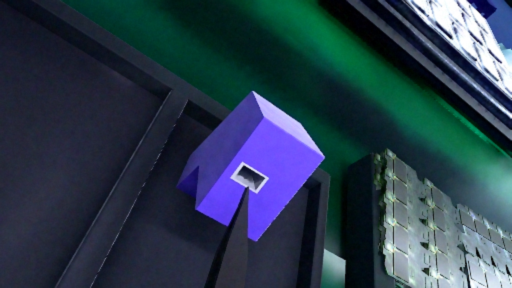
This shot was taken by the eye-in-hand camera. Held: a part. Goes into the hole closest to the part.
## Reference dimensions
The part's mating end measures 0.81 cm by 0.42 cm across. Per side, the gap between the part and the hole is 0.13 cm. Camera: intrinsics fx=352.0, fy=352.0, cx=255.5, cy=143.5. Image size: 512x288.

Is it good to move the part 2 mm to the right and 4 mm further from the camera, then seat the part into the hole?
Not yet. Swing the part's back end 13° to the right, pivoting on its leading end. Roll it 13° anticlockwise, as seen from its back end. Then make that move, and slide it straight in.
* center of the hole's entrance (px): (249, 178)
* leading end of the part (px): (247, 187)
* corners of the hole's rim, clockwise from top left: (243, 164), (265, 178), (255, 190), (233, 177)
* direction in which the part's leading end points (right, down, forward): [0.10, -0.42, 0.90]
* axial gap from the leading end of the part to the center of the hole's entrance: 15 mm
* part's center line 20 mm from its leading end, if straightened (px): (252, 219)
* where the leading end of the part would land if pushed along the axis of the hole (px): (243, 169)
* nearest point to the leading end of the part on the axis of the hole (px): (253, 196)
